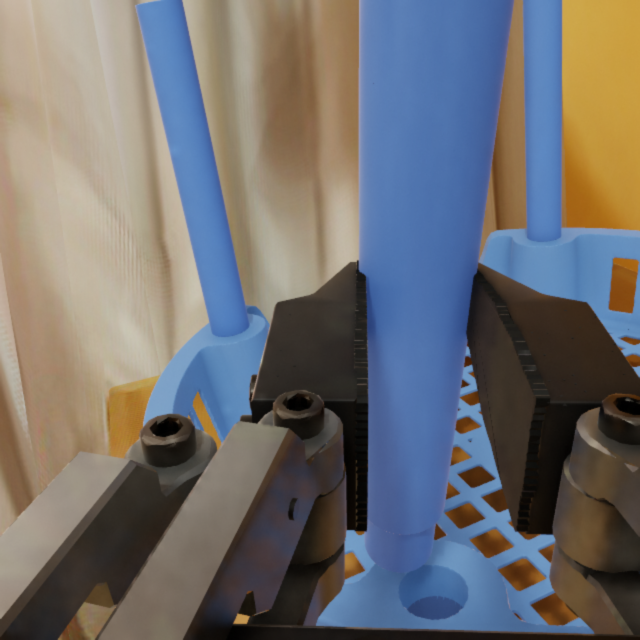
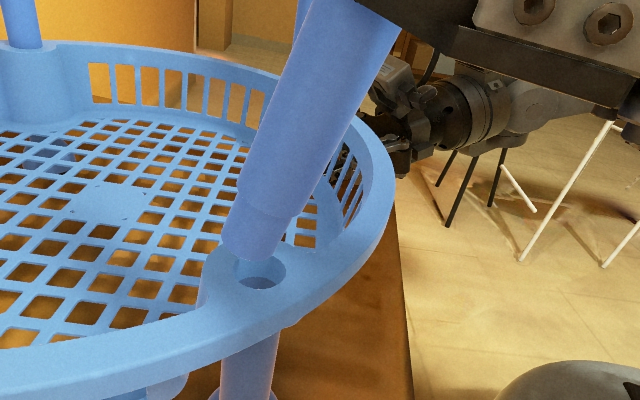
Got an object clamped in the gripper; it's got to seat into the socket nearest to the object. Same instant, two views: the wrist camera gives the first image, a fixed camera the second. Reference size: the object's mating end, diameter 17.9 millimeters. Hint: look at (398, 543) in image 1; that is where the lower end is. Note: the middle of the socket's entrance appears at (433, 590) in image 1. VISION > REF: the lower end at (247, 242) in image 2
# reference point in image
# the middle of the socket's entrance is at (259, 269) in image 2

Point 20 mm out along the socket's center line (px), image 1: (427, 534)
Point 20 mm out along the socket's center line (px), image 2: (264, 224)
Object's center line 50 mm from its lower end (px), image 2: (313, 105)
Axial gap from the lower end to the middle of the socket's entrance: 17 mm
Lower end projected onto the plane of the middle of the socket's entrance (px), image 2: (243, 281)
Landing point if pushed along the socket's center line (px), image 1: (404, 589)
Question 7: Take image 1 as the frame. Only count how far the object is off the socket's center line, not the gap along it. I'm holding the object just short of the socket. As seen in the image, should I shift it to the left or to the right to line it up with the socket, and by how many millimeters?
To the right, 8 mm
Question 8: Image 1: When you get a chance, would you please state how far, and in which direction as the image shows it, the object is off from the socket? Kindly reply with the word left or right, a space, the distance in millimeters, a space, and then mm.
left 8 mm
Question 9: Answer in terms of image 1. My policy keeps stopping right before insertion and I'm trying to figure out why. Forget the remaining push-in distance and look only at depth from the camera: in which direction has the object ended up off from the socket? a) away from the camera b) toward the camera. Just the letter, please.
a
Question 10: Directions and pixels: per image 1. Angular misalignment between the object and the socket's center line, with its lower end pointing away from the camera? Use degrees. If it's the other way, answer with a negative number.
15
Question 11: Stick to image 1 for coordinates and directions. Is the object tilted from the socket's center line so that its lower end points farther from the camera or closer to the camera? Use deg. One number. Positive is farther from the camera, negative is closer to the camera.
15
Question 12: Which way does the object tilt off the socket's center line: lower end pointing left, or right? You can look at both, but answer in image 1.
Left
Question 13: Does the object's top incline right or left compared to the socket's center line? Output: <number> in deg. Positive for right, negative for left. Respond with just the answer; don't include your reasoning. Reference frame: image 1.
7
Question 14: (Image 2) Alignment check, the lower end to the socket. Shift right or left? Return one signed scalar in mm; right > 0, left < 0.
5
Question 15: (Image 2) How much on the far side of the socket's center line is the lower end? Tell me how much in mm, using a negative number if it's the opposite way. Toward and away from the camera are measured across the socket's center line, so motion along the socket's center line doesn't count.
-6
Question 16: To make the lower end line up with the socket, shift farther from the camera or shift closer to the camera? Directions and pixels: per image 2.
Farther
